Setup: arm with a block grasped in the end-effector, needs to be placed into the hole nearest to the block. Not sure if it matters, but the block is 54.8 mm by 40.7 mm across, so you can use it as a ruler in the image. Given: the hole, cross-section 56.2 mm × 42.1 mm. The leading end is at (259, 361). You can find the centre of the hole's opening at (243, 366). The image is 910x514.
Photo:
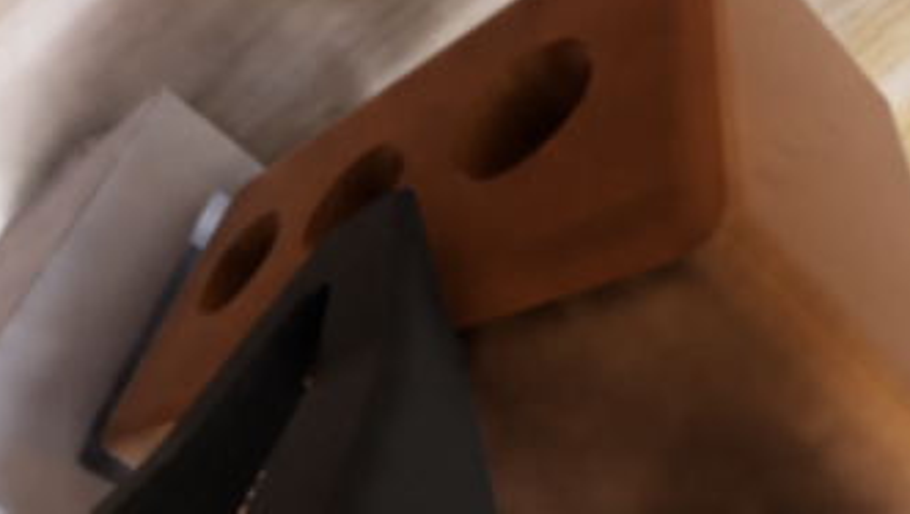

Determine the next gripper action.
It's lined up and straight, so guide it straight in.
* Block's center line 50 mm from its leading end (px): (457, 287)
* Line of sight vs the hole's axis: 35°
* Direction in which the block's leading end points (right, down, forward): [-0.61, 0.42, 0.67]
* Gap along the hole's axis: 5.3 mm
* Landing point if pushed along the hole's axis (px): (243, 366)
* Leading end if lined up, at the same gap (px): (259, 360)
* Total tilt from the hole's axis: 2°
